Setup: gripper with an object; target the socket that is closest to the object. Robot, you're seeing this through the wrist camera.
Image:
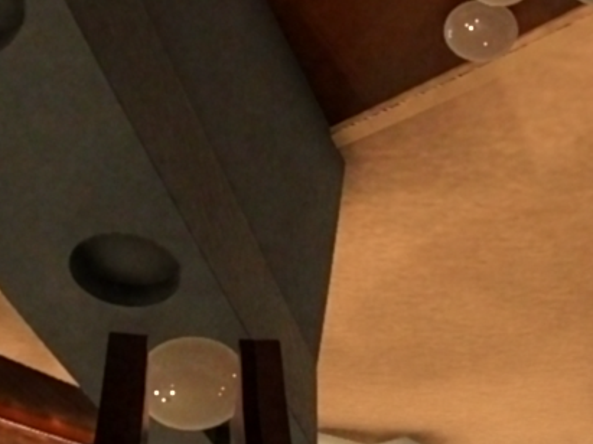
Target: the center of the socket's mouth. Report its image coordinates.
[124, 271]

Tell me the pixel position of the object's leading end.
[192, 369]

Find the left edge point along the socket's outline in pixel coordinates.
[68, 261]

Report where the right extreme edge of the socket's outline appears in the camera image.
[181, 281]

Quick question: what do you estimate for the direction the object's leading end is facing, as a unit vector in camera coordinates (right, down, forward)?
[0.01, -0.35, 0.93]

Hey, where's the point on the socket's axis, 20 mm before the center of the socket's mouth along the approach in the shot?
[107, 354]

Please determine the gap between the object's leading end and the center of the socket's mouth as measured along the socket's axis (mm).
19.8 mm

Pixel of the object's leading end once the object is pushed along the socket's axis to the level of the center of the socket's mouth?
[201, 286]

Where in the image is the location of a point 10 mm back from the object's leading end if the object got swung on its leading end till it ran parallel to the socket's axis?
[186, 416]

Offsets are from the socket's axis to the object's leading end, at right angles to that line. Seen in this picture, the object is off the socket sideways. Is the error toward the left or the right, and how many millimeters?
Toward the right, 15.3 mm

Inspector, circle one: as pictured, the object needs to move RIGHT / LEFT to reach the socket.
Left

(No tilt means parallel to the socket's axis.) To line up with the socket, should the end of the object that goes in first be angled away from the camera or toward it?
toward

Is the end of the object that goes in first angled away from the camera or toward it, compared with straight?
away

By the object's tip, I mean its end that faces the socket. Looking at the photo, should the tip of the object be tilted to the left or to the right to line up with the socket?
To the right.

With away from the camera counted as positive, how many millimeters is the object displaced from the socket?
0.7 mm

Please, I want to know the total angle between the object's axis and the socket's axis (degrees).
15 deg
